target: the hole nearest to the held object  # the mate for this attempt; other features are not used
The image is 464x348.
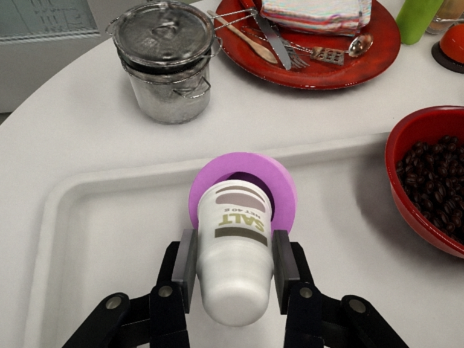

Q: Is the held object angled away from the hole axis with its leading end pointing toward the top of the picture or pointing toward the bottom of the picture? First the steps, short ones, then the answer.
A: Leading end at (234, 211)
50 mm back along its center line: (235, 271)
If it were straight, that would be at (208, 230)
The difference has a component of 43.1 px toward the bottom of the picture
At about 2.1 px/mm, that's 43.1 / 2.1 = 20.5 mm
Its tail end leans asin(20.5 / 50) = 24° that way, so its leading end points toward the top of the picture
Answer: Up
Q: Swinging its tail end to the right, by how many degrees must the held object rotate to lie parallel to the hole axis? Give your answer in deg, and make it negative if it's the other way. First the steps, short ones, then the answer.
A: Leading end at (234, 211)
50 mm back along its center line: (235, 271)
If it were straight, that would be at (208, 230)
The difference has a component of 22.9 px to the right
At about 2.06 px/mm, that's 22.9 / 2.06 = 11.1 mm
Its tail end leans asin(11.1 / 50) = 13° that way, so its leading end points to the left
Answer: -13
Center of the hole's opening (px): (239, 206)
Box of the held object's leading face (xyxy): [197, 179, 271, 240]
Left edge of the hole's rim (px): (205, 205)
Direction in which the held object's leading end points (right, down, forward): [0.00, -0.46, 0.89]
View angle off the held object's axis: 35 degrees
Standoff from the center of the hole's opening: 13.1 mm
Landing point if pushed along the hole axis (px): (239, 208)
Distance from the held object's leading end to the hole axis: 0.9 mm
